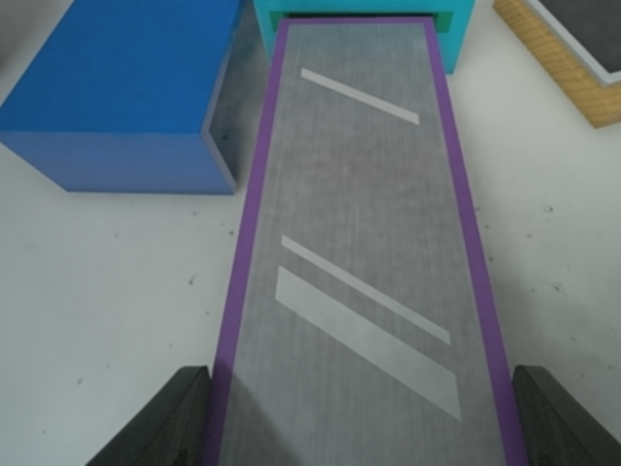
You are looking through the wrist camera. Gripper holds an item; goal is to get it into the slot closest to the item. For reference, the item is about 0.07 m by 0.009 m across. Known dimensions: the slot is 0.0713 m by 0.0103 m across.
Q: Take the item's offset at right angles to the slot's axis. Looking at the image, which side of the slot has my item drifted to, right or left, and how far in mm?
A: Left, 2.3 mm
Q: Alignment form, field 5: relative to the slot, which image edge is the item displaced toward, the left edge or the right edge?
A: Left edge
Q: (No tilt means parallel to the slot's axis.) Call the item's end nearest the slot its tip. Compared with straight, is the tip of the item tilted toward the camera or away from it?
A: The tip is tilted 3° away from the camera.
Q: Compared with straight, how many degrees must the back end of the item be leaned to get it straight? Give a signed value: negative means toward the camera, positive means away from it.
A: +3°
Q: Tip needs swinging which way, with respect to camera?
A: Toward the camera.
